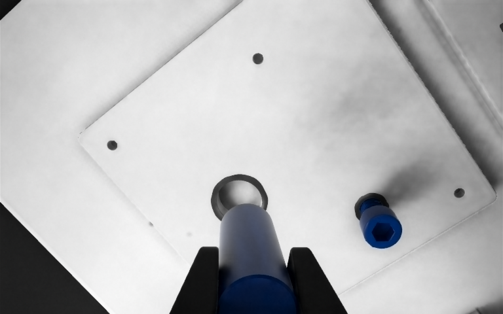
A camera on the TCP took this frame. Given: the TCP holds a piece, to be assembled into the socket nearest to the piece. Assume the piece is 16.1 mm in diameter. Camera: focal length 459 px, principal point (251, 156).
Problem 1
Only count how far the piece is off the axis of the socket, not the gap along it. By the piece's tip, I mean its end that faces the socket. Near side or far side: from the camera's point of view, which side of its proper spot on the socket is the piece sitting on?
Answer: Near side
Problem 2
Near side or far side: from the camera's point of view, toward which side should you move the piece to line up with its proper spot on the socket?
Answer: Far side
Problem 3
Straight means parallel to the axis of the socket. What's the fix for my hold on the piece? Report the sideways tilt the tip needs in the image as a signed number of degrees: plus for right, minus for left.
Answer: 5°
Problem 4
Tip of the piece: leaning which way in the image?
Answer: Left
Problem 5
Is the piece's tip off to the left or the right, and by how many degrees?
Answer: The left, 5°
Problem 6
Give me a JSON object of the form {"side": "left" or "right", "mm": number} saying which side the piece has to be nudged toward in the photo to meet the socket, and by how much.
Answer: {"side": "left", "mm": 4}
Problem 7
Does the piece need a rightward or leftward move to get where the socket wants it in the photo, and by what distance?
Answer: Leftward, 4 mm
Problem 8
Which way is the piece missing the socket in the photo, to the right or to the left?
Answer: It's missing it to the right.
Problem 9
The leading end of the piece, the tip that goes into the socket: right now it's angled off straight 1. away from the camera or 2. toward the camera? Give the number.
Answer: 1
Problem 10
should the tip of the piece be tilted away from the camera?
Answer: no
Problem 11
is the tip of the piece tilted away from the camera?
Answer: yes
